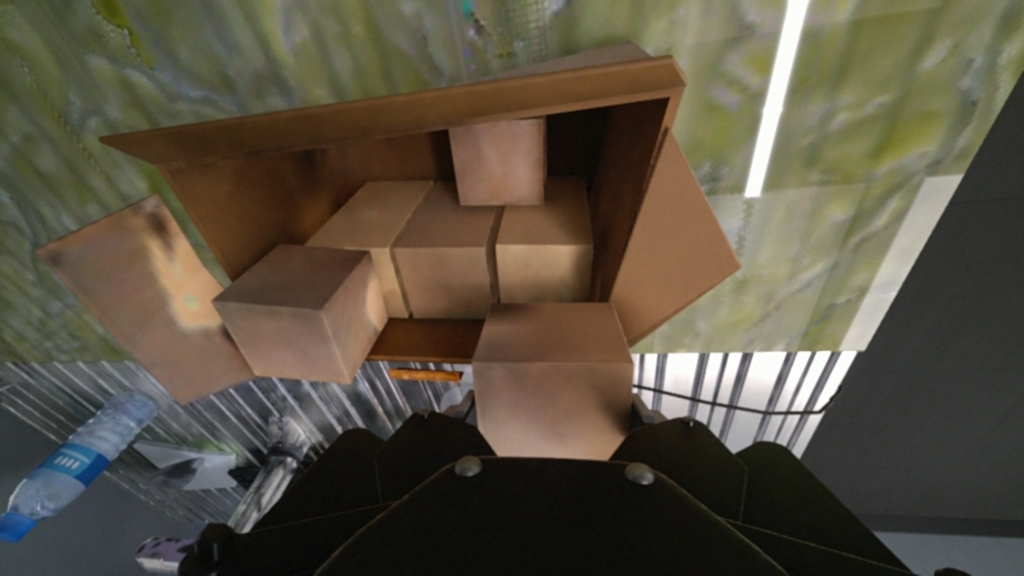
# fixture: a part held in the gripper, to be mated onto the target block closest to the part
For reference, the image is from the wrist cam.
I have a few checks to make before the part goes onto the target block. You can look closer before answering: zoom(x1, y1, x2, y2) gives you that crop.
zoom(360, 186, 750, 576)
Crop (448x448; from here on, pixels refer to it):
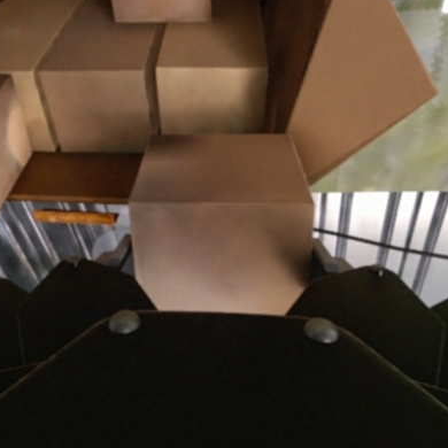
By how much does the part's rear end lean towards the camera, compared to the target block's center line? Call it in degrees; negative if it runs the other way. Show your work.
If it were straight, the part would be seen about 47° from end-on
It's seen about 31° from end-on
Its rear end leans 47 - 31 = 16° nearer to the camera, so its leading end points further from the camera
Answer: 16
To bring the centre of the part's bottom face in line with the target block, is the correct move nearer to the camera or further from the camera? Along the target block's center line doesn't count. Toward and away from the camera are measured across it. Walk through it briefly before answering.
Leading end at [219, 190], target block at [210, 113]
Gap along the axis ≈ 47.0 mm
Pushed straight on, it lands at [221, 126]
Its miss has a component of 13.4 px further from the camera
Scale that way ≈ 1.47 px/mm
Offset = 13.4 / 1.47 = 9.1 mm
Answer: nearer
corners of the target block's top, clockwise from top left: [155, 66], [267, 68], [259, 154], [162, 150]
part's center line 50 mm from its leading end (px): [220, 264]
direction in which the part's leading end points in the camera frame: [0.09, -0.38, 0.92]
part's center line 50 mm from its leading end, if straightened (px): [217, 290]
